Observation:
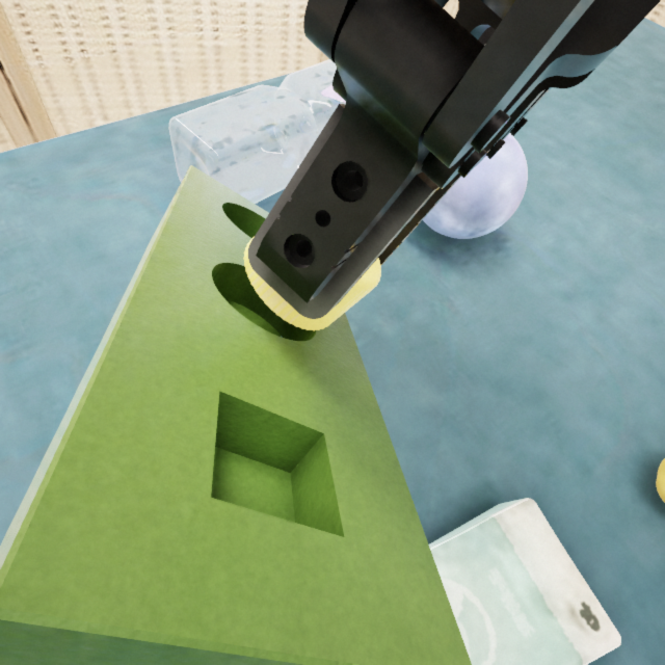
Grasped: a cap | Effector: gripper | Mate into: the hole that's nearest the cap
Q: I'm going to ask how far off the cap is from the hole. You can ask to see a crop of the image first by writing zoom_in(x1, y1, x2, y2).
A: zoom_in(150, 170, 370, 390)
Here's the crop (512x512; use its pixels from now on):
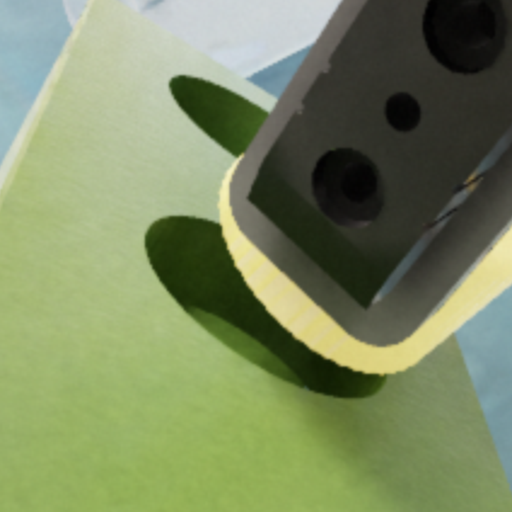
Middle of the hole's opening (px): (271, 303)
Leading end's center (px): (329, 262)
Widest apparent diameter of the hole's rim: 284 px
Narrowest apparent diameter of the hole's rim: 108 px
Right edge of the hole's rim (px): (385, 381)
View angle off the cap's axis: 57°
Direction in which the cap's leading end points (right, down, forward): [-0.66, 0.51, 0.54]
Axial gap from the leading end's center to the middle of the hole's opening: 6.2 mm
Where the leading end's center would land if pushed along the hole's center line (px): (300, 304)
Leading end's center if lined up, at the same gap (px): (301, 259)

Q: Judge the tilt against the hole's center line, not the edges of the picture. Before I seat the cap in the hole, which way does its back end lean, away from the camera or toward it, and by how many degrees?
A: Toward the camera, by 14 degrees.

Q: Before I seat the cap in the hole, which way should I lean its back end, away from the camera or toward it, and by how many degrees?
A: Away from the camera, by 14 degrees.

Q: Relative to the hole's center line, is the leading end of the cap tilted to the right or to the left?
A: Left

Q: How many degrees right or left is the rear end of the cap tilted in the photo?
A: 10° right.

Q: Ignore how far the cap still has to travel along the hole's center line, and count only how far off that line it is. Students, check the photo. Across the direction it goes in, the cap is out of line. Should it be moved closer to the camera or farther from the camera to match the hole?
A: Closer

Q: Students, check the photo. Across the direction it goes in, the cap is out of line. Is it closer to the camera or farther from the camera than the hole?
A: Farther
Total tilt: 17°
